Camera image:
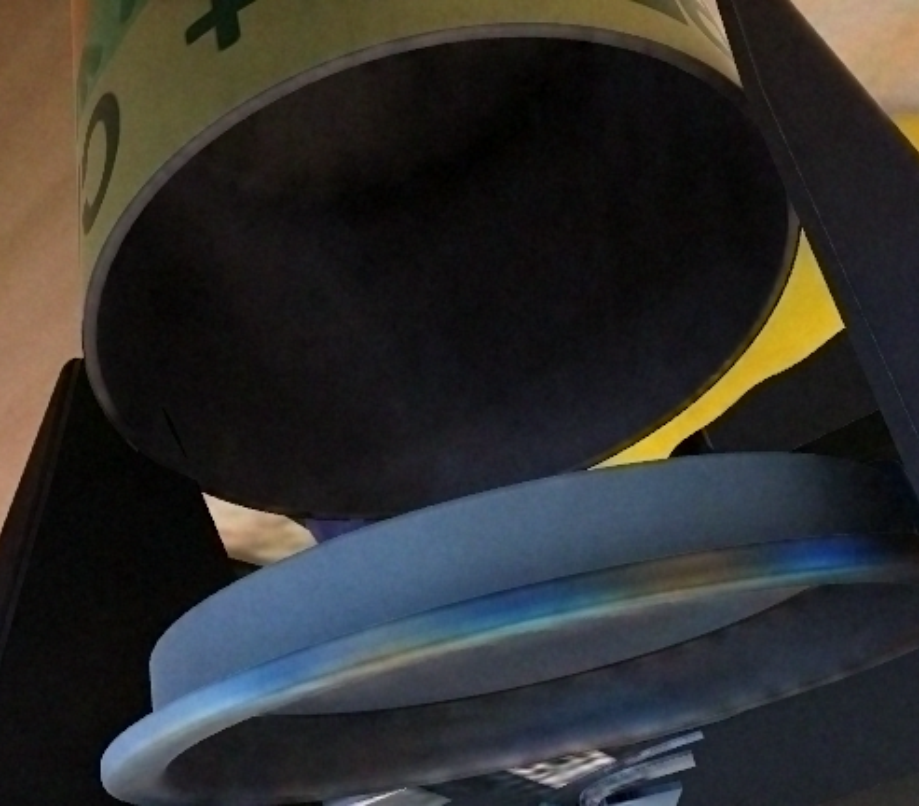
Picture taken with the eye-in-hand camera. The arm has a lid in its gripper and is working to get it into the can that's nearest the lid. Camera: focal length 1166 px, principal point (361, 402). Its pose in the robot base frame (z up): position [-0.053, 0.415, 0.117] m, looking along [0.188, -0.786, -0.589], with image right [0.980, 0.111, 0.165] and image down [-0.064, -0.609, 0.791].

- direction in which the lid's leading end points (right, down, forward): [-0.19, -0.89, 0.41]
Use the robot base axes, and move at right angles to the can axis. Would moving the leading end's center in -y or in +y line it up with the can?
+y
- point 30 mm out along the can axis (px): (530, 629)
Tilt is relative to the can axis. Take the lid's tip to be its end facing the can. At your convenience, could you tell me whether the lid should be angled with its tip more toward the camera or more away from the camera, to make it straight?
Away
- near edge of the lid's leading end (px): (484, 488)
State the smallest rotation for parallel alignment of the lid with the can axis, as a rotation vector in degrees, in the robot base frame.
[-11, -3, 0]
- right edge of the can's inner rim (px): (788, 235)
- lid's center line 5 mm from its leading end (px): (534, 665)
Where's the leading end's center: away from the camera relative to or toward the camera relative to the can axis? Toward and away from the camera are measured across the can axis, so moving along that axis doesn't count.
away
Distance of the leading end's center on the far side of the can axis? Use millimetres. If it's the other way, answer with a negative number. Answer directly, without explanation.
+3
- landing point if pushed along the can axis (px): (450, 354)
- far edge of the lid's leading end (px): (538, 668)
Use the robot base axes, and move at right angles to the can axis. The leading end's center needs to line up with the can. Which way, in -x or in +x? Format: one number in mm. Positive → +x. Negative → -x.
-1
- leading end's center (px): (518, 604)
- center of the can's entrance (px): (448, 330)
